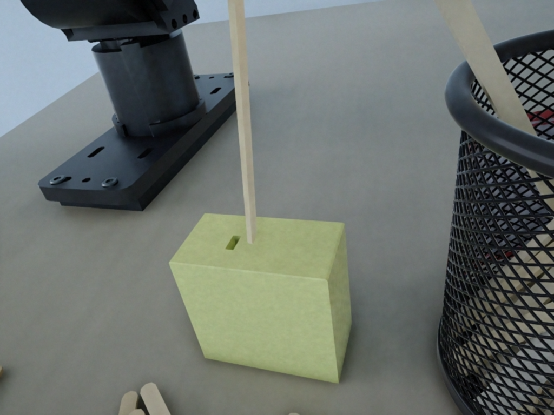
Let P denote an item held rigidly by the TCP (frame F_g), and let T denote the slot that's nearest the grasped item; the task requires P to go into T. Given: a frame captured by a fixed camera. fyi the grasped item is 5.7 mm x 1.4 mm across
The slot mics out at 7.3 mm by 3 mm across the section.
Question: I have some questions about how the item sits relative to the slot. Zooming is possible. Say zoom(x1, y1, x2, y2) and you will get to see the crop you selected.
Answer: zoom(140, 140, 330, 330)
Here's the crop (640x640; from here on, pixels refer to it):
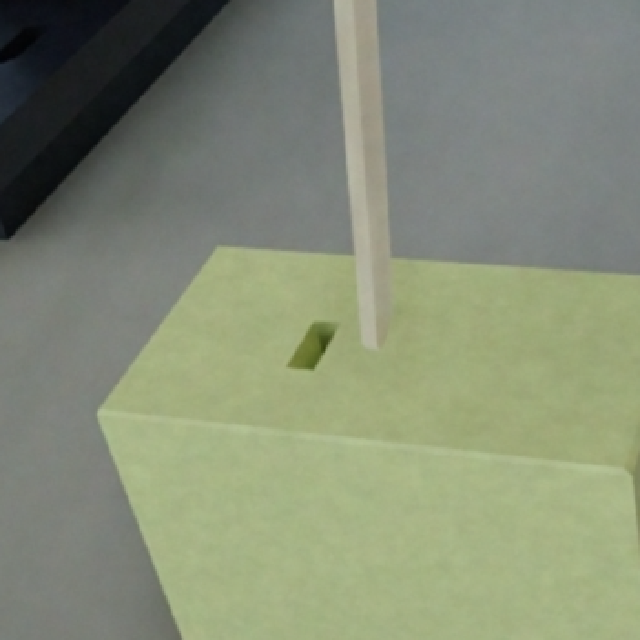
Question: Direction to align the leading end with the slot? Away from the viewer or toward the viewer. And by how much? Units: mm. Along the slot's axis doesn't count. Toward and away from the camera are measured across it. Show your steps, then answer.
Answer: Leading end at [378, 337], slot at [314, 344]
Gap along the axis ≈ 5.2 mm
Pushed straight in, it lands at [388, 380]
Its miss has a component of 52.7 px toward the viewer
Scale that way ≈ 6.49 px/mm
Offset = 52.7 / 6.49 = 8.1 mm
Answer: away, 8.1 mm
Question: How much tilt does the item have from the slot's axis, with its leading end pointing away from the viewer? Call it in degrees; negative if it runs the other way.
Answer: +13
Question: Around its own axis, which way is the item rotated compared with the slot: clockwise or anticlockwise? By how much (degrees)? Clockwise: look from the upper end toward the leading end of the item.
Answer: anticlockwise, 4°
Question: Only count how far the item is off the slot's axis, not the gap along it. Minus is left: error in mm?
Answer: 6.1 mm
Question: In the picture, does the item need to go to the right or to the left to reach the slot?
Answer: It needs to go to the left.
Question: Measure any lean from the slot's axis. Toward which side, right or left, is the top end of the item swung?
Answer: right
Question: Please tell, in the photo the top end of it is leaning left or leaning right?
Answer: right
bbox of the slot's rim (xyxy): [285, 320, 341, 370]
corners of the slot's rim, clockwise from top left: [314, 320], [341, 322], [313, 370], [285, 367]
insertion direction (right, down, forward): [0.14, 0.82, 0.56]
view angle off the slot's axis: 53°
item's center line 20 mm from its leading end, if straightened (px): [336, 153]
